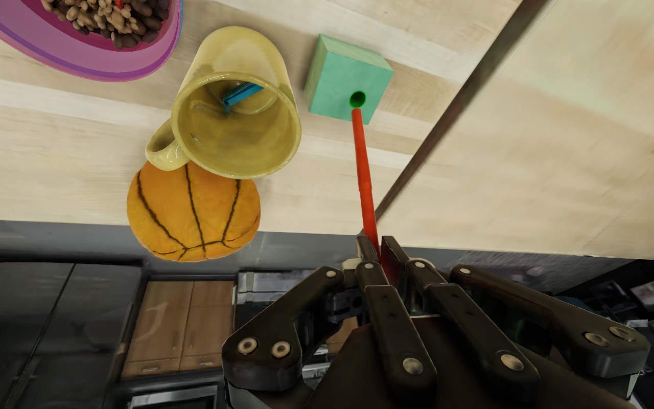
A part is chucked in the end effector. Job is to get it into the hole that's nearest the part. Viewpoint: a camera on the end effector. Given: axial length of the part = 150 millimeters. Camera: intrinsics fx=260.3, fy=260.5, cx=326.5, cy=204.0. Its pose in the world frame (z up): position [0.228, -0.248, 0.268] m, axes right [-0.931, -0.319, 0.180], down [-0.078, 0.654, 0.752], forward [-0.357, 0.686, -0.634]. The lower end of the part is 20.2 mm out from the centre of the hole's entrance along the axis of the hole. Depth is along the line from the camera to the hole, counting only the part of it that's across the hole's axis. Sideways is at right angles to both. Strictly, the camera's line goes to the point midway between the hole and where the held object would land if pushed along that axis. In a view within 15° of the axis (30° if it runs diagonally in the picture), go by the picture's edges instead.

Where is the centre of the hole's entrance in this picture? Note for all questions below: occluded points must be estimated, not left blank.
(357, 99)
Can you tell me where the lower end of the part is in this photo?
(356, 112)
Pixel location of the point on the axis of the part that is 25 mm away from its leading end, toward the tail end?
(358, 133)
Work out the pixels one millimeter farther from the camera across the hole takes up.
0.9
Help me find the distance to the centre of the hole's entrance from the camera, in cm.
26.7 cm
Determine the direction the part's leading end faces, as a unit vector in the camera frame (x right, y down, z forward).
[-0.03, -0.87, 0.50]
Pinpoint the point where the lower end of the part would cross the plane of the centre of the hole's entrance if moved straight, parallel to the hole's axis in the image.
(350, 101)
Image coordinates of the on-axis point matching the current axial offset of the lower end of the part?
(363, 110)
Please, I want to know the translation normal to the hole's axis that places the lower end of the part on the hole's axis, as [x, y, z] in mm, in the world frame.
[-6.0, -3.1, 0.0]
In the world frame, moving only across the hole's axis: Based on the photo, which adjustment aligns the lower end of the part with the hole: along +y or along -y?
-y
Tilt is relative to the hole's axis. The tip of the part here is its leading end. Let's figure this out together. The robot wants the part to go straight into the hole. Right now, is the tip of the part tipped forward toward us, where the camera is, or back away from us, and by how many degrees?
Forward toward us, 5.1 degrees.
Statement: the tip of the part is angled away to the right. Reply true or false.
true
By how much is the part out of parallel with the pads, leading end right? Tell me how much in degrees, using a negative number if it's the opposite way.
0.1
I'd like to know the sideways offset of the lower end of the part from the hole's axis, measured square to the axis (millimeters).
6.7
